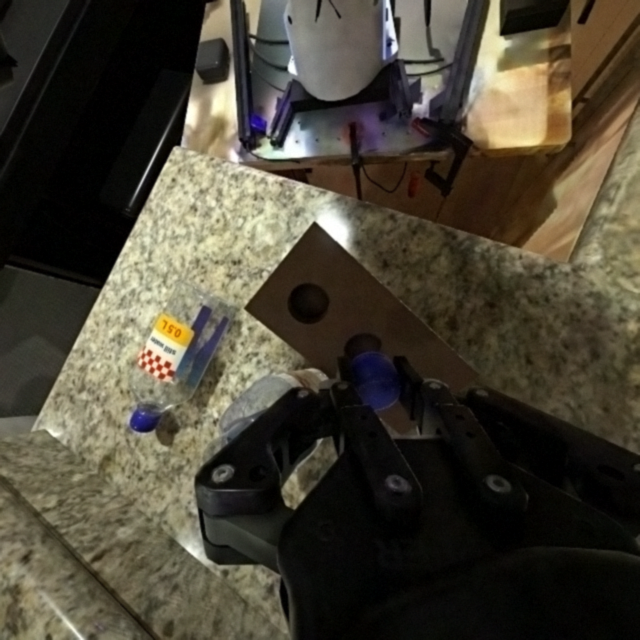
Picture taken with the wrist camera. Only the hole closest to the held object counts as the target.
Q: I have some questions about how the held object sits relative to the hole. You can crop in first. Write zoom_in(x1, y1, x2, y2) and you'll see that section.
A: zoom_in(290, 250, 430, 390)
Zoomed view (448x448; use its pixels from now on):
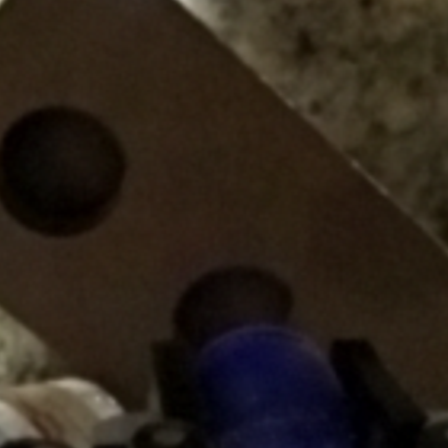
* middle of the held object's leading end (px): (254, 380)
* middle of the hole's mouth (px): (237, 325)
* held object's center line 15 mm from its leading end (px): (268, 431)
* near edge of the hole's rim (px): (221, 267)
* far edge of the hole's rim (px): (251, 381)
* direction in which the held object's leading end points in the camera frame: [0.00, -0.46, 0.89]
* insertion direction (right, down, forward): [0.05, -0.31, 0.95]
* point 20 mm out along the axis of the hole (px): (247, 363)
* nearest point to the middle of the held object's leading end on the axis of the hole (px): (258, 406)
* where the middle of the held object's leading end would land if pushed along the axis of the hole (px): (234, 303)
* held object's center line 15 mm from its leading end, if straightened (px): (265, 420)

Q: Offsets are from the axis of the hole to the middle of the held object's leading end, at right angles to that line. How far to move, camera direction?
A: 5.9 mm away from the camera.

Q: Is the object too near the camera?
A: Yes

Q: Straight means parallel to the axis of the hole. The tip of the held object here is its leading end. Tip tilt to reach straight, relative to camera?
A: 10° away from the camera.

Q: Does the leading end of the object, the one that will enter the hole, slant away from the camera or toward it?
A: toward

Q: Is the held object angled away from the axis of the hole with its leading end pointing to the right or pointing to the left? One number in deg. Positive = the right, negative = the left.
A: 0
